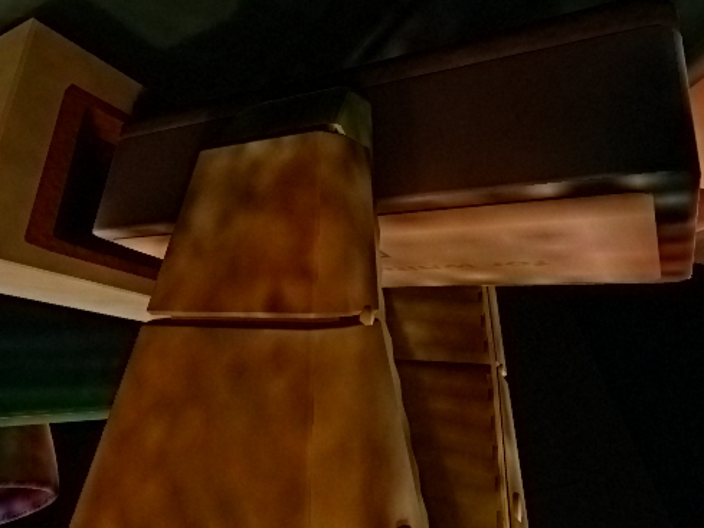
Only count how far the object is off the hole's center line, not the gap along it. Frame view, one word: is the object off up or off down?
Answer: down
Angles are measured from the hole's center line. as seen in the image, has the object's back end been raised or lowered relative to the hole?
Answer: it's been lowered.
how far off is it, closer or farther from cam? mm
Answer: farther, 2.5 mm
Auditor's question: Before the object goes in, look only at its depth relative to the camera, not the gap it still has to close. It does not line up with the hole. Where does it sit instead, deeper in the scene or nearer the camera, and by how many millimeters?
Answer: Deeper in the scene, 2.5 mm
